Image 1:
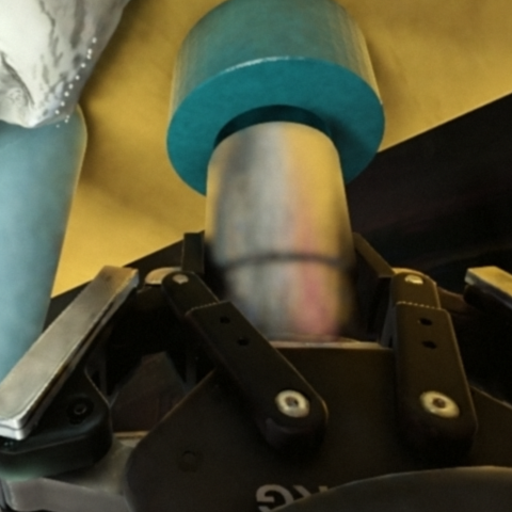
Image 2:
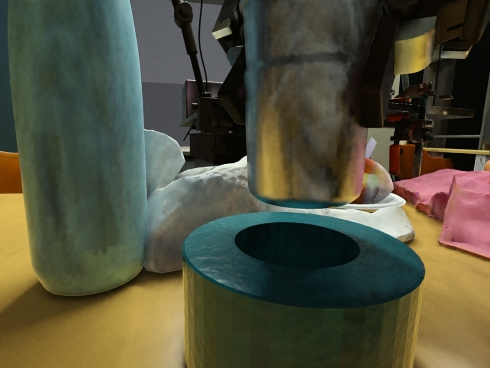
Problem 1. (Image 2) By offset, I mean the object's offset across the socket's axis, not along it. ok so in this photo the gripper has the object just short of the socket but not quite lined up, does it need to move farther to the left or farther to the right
farther to the left
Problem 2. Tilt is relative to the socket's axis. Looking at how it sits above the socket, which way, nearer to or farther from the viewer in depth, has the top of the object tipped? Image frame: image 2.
Toward the viewer
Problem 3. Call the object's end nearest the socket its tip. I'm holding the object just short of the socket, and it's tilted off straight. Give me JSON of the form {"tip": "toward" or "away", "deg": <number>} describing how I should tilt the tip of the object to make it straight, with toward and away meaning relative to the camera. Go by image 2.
{"tip": "toward", "deg": 4}
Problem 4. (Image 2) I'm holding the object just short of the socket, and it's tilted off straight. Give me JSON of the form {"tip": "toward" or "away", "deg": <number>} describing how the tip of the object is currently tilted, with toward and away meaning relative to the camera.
{"tip": "away", "deg": 4}
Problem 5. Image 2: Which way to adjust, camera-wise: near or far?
Near.
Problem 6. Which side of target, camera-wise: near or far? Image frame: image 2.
Far.
